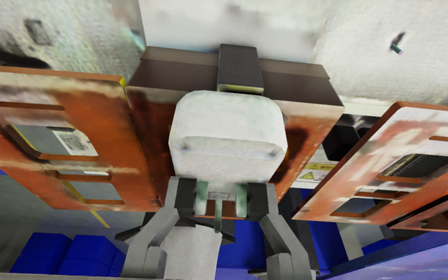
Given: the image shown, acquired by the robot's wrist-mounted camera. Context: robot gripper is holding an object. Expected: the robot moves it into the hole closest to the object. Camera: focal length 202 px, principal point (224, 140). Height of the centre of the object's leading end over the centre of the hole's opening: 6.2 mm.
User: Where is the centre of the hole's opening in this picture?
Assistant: (232, 151)
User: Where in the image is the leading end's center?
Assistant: (224, 135)
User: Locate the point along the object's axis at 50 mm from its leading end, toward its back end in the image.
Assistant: (221, 215)
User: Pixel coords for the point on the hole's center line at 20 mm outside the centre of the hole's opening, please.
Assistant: (233, 173)
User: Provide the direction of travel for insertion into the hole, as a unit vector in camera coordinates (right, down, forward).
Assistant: [0.02, -0.75, 0.66]
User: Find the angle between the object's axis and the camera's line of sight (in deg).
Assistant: 54°
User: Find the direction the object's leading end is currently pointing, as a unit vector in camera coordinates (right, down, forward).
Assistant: [0.03, -0.82, 0.57]
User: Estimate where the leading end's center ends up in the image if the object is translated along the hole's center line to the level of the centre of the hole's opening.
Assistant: (224, 129)
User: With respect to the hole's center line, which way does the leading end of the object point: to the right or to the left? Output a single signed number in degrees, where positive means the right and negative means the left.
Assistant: 1
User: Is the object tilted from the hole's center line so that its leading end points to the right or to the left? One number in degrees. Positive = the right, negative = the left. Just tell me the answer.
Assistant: 1
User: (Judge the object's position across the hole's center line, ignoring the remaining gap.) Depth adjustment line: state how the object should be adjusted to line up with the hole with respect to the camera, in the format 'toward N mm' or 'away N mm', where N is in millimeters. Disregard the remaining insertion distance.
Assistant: away 23.8 mm
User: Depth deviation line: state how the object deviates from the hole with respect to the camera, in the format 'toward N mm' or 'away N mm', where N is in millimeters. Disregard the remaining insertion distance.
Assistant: toward 23.8 mm
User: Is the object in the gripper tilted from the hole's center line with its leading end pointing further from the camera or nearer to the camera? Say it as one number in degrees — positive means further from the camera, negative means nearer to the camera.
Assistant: -6
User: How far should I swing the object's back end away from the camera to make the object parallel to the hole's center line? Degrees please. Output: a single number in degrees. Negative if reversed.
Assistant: -6
